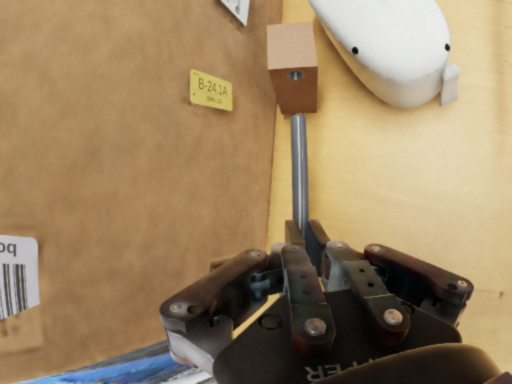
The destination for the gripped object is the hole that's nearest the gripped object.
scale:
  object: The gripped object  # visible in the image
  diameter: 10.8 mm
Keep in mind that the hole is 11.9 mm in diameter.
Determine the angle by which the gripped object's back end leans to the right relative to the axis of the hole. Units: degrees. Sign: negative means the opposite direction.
0
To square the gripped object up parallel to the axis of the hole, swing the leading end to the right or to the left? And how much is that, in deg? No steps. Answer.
0°
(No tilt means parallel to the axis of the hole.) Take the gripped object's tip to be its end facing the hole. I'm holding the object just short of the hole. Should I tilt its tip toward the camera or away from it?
Away from the camera.
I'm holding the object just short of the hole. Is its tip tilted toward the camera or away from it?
Toward the camera.
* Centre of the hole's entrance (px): (295, 75)
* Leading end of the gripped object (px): (297, 116)
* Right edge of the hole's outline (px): (303, 75)
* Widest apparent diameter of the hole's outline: 16 px
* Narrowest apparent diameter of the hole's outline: 8 px
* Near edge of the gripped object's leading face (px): (297, 113)
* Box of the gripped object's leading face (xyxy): [290, 113, 305, 118]
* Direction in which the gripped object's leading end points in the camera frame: [-0.01, -1.00, 0.09]
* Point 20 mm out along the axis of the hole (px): (296, 98)
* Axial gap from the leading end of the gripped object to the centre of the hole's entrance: 33.5 mm
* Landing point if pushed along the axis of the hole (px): (295, 75)
